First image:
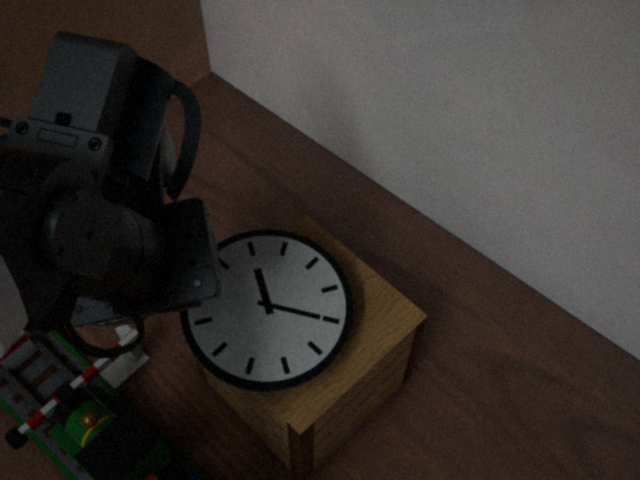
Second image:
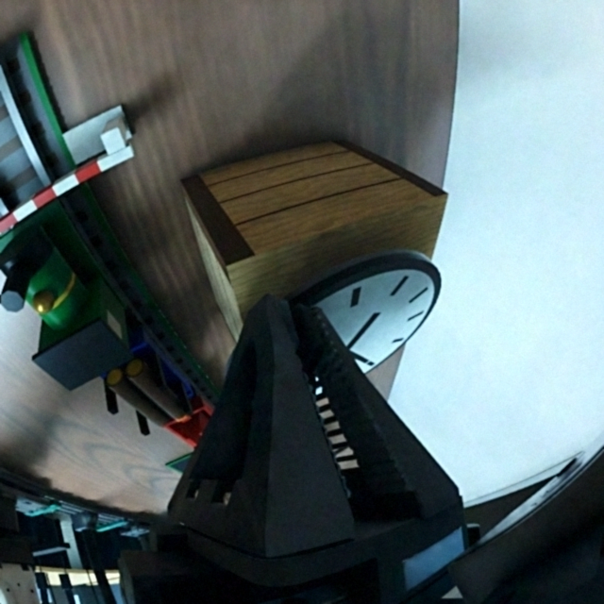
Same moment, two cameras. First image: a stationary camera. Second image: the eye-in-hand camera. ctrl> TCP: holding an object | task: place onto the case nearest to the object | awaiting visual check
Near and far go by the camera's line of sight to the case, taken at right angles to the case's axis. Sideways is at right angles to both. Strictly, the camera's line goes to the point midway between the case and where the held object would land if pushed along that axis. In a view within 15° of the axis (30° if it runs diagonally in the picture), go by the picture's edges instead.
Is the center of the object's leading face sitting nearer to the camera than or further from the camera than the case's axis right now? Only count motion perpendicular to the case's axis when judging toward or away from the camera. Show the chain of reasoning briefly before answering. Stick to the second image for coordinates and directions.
The second image: leading end at (339, 341), case at (352, 312)
The first image: leading end at (267, 308), case at (303, 313)
Let g be the gap along the axis, d the offset away from the second image's camera, and s the offset to the right in the second image
s ≈ -17.3 mm
In the second image it looks 7.4 mm out along the axis: 0.86 g + 0.51 d + 0.02 s = 7.4
In the first image it looks -28.3 mm across the axis (right is positive): 0.94 d + 0.35 s = -28.3
Solving: g = 23.0 mm, d = -23.7 mm
Answer: Nearer
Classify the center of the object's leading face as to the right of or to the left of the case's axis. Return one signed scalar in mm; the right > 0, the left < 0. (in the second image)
-17.3
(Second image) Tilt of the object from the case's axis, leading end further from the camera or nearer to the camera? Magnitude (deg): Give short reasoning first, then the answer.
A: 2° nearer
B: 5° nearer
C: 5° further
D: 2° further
Leading end at (339, 341)
10 mm back along its center line: (348, 355)
If it were straight, that would be at (349, 353)
The difference has a component of 0.7 px further from the camera
At about 0.78 px/mm, that's 0.7 / 0.78 = 0.9 mm
Its back end leans asin(0.9 / 10) = 5° that way, so its leading end points nearer to the camera
Answer: B
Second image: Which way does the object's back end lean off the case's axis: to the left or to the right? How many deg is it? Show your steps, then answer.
Leading end at (339, 341)
10 mm back along its center line: (348, 355)
If it were straight, that would be at (349, 353)
The difference has a component of 1.8 px to the left
At about 1.82 px/mm, that's 1.8 / 1.82 = 1.0 mm
Its back end leans asin(1.0 / 10) = 6° that way, so its leading end points to the right
Answer: Left, 6°
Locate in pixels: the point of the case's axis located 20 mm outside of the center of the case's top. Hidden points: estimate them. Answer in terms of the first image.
(303, 300)
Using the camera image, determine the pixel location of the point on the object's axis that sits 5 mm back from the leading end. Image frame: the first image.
(267, 305)
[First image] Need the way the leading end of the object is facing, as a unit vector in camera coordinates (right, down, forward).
[-0.07, 0.47, 0.88]
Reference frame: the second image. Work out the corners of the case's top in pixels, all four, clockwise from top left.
(225, 266), (449, 192), (408, 333), (267, 407)
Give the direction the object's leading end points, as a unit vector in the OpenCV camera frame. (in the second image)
[-0.44, -0.73, 0.53]
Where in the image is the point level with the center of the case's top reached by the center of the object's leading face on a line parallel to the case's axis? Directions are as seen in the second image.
(318, 314)
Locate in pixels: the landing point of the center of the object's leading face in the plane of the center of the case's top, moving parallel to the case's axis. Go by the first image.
(269, 322)
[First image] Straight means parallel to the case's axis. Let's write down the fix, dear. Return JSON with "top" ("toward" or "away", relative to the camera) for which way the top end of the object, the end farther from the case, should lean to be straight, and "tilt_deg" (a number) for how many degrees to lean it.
{"top": "away", "tilt_deg": 7}
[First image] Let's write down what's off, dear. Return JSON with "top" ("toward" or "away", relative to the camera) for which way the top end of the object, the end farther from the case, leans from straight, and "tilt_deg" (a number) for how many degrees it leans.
{"top": "toward", "tilt_deg": 7}
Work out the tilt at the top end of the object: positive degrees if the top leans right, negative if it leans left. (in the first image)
+3°
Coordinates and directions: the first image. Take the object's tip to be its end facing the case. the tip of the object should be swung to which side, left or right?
right
